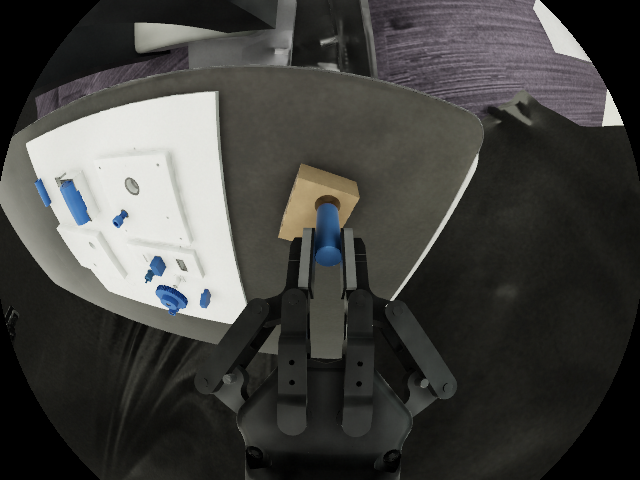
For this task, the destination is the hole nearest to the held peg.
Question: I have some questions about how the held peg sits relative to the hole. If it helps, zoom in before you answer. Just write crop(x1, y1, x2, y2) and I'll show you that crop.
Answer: crop(270, 180, 380, 290)
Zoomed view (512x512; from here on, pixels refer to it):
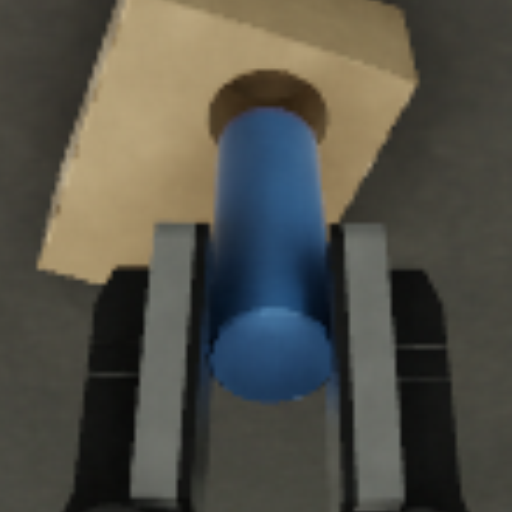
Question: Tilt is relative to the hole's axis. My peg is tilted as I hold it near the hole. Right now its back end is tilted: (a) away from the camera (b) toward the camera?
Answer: b
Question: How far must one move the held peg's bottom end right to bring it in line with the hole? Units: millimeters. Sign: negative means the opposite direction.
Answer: 0.1
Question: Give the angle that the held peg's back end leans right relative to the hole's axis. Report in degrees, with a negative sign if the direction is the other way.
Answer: 0
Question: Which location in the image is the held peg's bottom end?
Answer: [267, 148]
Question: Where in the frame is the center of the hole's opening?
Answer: [267, 120]
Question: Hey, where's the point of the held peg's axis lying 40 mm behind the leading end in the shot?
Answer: [270, 309]
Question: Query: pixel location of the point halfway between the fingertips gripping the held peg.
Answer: [270, 305]
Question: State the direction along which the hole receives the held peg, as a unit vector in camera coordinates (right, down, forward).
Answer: [0.02, -0.70, 0.72]
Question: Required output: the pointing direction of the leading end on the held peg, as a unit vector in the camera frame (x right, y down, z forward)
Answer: [0.02, -0.62, 0.78]
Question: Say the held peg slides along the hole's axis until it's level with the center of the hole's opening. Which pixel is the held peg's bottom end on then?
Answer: [266, 120]
